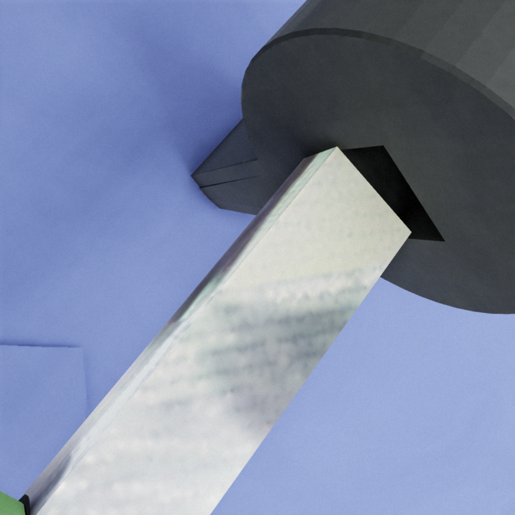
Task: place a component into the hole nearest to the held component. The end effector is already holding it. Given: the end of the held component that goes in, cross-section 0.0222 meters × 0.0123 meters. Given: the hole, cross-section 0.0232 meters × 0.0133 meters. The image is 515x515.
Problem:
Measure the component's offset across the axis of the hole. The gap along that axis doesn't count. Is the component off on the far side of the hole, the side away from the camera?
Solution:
Yes

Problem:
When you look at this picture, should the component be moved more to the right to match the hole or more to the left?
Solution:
right

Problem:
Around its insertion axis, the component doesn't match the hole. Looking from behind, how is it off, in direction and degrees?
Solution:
Counter-clockwise by 10°

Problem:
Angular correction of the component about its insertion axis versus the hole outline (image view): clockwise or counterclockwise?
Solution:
clockwise
